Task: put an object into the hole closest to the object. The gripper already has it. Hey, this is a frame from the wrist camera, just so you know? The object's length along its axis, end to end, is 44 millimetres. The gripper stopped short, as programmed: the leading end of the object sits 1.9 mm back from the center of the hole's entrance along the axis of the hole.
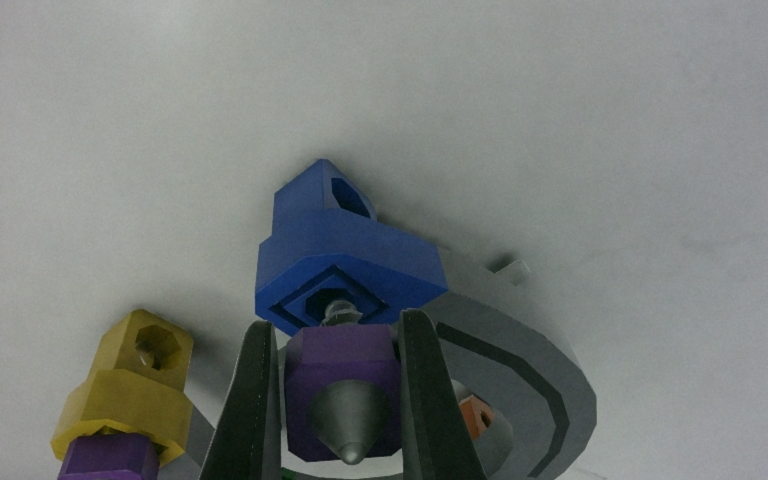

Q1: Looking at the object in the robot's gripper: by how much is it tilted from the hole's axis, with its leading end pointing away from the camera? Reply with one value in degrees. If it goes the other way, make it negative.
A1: 17.1

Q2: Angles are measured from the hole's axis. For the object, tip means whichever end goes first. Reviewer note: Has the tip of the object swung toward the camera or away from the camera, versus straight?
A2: The tip has swung 17.1° away from the camera.

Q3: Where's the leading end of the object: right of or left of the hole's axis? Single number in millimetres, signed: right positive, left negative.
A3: 2.0

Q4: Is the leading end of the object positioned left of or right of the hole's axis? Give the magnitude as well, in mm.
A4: Right, 2.0 mm

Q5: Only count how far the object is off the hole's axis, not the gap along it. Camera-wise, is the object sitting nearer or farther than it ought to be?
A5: nearer

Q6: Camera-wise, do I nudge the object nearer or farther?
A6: farther

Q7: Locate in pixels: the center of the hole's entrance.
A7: [331, 308]

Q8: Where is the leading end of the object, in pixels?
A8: [340, 307]

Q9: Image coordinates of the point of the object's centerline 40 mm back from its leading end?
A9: [351, 440]

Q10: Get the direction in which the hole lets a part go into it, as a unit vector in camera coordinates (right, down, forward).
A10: [-0.11, -0.66, 0.75]

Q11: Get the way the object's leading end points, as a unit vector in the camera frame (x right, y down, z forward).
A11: [-0.12, -0.41, 0.91]

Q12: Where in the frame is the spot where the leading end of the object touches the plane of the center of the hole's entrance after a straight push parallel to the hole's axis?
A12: [339, 301]
